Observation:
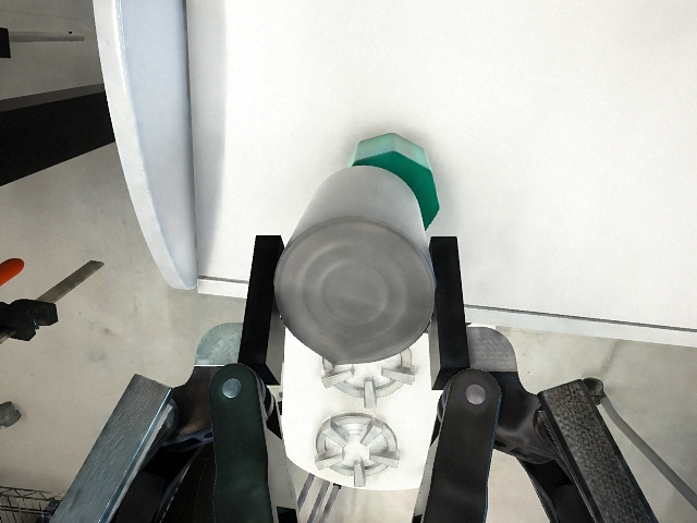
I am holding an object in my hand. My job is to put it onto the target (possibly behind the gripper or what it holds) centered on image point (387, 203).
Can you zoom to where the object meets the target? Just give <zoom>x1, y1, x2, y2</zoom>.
<zoom>240, 70, 510, 340</zoom>
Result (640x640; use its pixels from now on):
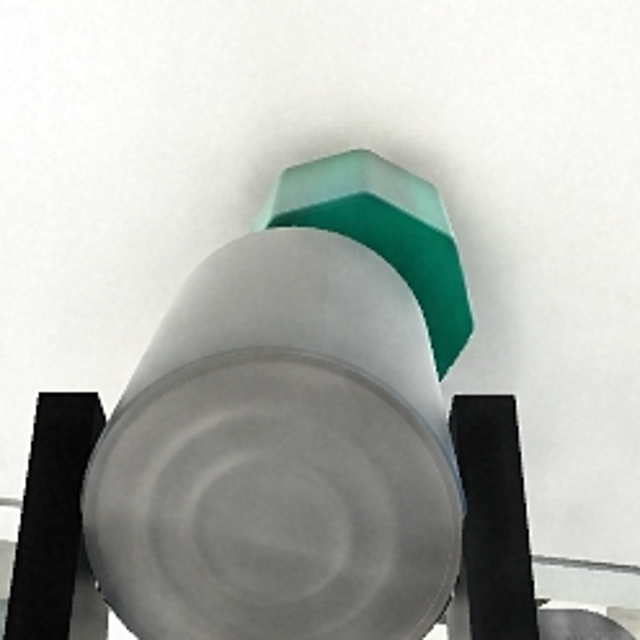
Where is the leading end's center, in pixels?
x=294, y=359
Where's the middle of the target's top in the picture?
x=350, y=317
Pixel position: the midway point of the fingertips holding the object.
x=278, y=419
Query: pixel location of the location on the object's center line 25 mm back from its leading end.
x=286, y=415
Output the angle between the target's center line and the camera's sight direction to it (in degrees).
18
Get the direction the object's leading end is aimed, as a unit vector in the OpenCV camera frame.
[0.07, -0.39, 0.92]
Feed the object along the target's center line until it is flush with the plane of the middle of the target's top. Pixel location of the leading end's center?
x=296, y=341
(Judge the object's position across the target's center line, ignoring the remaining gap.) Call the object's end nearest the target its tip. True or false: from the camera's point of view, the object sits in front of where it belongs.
False
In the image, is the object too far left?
Yes
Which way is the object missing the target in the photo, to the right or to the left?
It's missing it to the left.
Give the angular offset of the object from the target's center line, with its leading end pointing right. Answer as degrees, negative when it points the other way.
0
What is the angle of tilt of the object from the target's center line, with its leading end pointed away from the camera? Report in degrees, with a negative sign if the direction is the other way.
2
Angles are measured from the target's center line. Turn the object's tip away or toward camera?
toward
